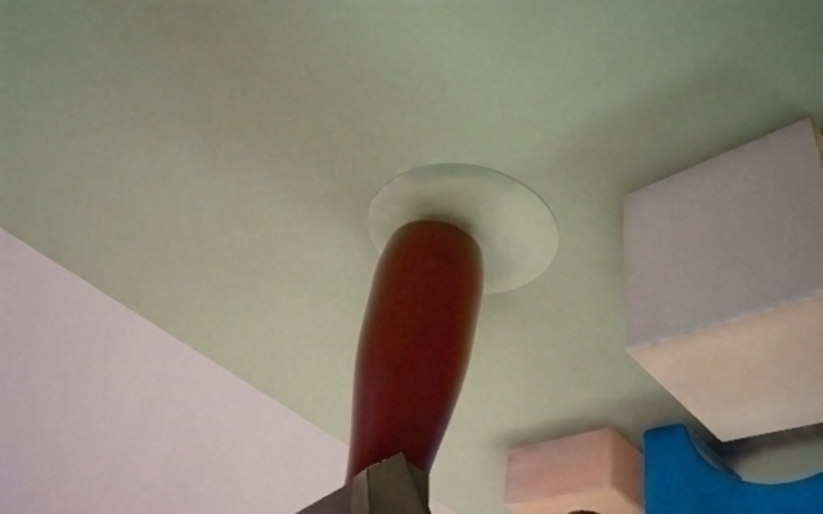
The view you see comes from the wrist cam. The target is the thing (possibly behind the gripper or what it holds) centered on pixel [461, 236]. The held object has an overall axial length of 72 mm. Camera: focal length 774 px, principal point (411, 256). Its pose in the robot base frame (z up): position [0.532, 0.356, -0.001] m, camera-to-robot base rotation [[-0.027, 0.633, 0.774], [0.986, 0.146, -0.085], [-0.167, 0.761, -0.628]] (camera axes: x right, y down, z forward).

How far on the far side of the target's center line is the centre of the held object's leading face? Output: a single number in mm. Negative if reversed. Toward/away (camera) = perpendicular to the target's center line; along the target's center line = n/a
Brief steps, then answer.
Leading end at (435, 251), target at (461, 236)
Gap along the axis ≈ 3.1 mm
Pushed straight on, it lands at (438, 237)
Its miss has a component of 5.5 px farther from the camera
Scale that way ≈ 3.67 px/mm
Offset = 5.5 / 3.67 = 1.5 mm
Answer: 1.5

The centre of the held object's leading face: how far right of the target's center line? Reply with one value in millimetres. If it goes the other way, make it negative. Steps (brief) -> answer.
Leading end at (435, 251), target at (461, 236)
Gap along the axis ≈ 3.1 mm
Pushed straight on, it lands at (438, 237)
Its miss has a component of 22.3 px left
Scale that way ≈ 5.62 px/mm
Offset = 22.3 / 5.62 = 4.0 mm
Answer: -4.0

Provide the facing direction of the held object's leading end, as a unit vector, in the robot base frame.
[0.03, 0.02, -1.00]

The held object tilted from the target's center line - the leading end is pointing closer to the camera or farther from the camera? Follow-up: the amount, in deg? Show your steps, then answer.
Leading end at (435, 251)
30 mm back along its center line: (403, 396)
If it were straight, that would be at (406, 399)
The difference has a component of 2.5 px closer to the camera
At about 3.21 px/mm, that's 2.5 / 3.21 = 0.8 mm
Its rear end leans asin(0.8 / 30) = 2° that way, so its leading end points farther from the camera
Answer: farther, 2 degrees

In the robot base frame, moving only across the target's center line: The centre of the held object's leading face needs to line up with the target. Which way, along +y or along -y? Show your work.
Move right ≈ 4.0 mm, along [0.05, 1.00, 0.00]
Move farther from the camera ≈ -1.5 mm, along [1.00, -0.05, 0.00]
y: 4.0 × 1.0 + -1.5 × -0.05 = 4.1 mm
Answer: +y

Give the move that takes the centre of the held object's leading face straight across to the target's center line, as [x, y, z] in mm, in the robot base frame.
[-1.3, 4.0, 0.0]

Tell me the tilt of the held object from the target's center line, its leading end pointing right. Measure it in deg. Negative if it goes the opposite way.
1

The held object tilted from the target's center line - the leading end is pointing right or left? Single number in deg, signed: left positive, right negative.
-1

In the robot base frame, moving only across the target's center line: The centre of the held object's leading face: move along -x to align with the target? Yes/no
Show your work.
Move right ≈ 4.0 mm, along [0.05, 1.00, 0.00]
Move farther from the camera ≈ -1.5 mm, along [1.00, -0.05, 0.00]
x: 4.0 × 0.05 + -1.5 × 1.0 = -1.3 mm
Answer: yes
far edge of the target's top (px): (449, 293)
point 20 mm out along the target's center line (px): (445, 328)
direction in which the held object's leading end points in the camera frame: [0.18, -0.74, 0.65]
